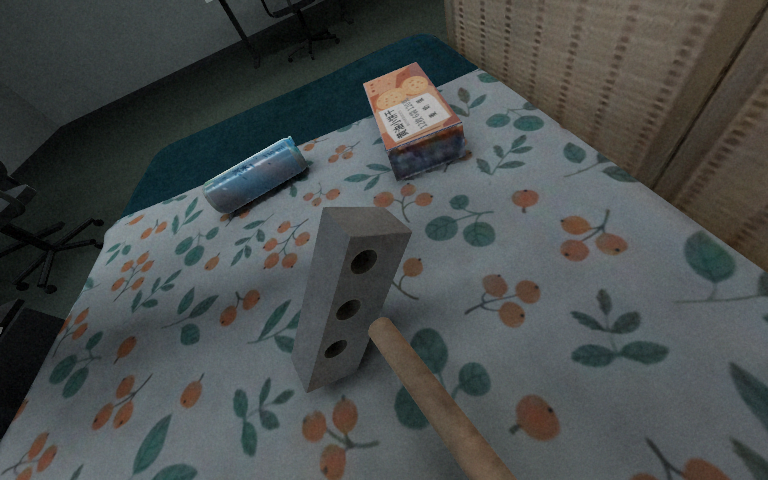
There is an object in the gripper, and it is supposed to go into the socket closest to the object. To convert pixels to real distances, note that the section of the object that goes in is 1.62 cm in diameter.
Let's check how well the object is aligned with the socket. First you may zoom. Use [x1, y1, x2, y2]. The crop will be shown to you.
[300, 280, 440, 420]
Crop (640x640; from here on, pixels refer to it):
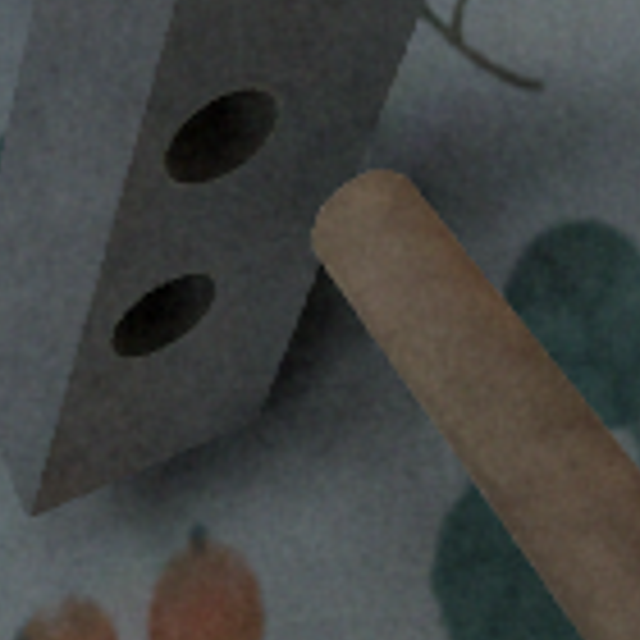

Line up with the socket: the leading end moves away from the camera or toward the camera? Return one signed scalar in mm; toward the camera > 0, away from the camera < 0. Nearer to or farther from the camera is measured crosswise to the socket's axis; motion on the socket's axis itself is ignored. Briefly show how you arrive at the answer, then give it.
Leading end at [348, 197], socket at [222, 137]
Gap along the axis ≈ 14.7 mm
Pushed straight in, it lands at [294, 124]
Its miss has a component of 32.8 px away from the camera
Scale that way ≈ 3.72 px/mm
Offset = 32.8 / 3.72 = 8.8 mm
So: 8.8

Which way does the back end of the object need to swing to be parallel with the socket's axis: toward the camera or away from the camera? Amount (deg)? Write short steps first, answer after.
If it were straight, the object would be seen about 63° from end-on
It's seen about 61° from end-on
Its back end leans 63 - 61 = 2° toward the camera, so its leading end points away from the camera
So: Away, 2 degrees

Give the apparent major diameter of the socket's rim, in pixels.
130 px

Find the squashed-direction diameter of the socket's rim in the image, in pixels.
69 px

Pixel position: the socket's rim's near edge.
[200, 108]

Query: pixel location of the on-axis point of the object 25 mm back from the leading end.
[453, 338]

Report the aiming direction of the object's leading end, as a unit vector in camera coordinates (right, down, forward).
[-0.56, -0.53, 0.64]

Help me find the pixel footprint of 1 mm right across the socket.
7.3

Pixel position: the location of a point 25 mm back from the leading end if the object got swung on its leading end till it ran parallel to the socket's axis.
[453, 340]

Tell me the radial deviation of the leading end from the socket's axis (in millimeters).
12.8 mm
